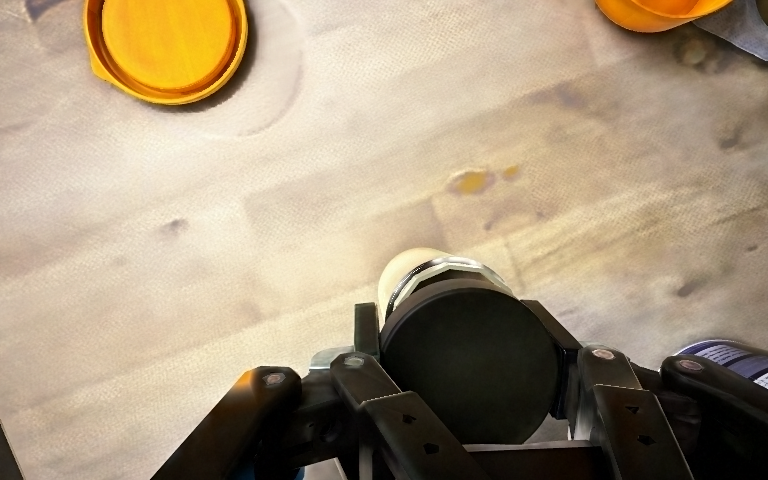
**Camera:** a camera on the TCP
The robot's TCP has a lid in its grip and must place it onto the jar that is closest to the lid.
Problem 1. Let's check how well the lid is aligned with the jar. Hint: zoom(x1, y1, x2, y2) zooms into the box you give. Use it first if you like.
zoom(300, 140, 640, 480)
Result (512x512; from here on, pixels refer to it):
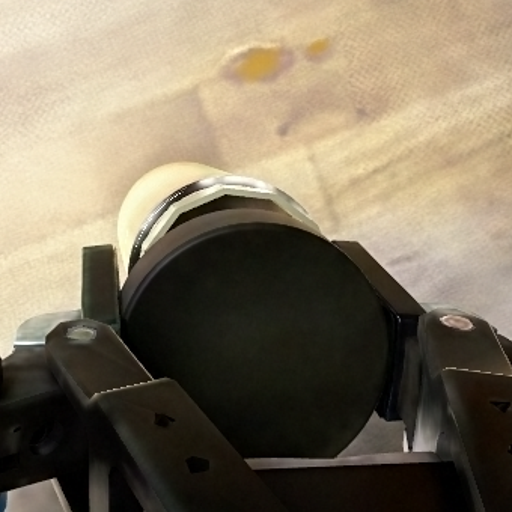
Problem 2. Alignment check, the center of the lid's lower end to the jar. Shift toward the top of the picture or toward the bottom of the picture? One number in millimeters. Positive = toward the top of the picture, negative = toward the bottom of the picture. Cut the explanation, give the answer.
4.9
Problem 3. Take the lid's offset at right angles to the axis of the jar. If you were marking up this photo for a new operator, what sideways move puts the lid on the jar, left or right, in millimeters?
Right, 3.1 mm
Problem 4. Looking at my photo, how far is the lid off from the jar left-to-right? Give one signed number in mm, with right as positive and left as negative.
-3.1 mm
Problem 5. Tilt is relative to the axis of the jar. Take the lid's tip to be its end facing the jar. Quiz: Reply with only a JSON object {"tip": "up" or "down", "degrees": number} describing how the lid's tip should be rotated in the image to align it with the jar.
{"tip": "down", "degrees": 5}
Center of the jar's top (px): (238, 287)
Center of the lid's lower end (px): (239, 333)
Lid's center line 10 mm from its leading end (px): (251, 354)
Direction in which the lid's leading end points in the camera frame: [-0.05, -0.13, 0.99]
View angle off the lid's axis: 24°
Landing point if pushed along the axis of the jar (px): (223, 309)
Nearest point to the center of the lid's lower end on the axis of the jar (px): (255, 308)
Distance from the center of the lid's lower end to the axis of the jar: 5.8 mm
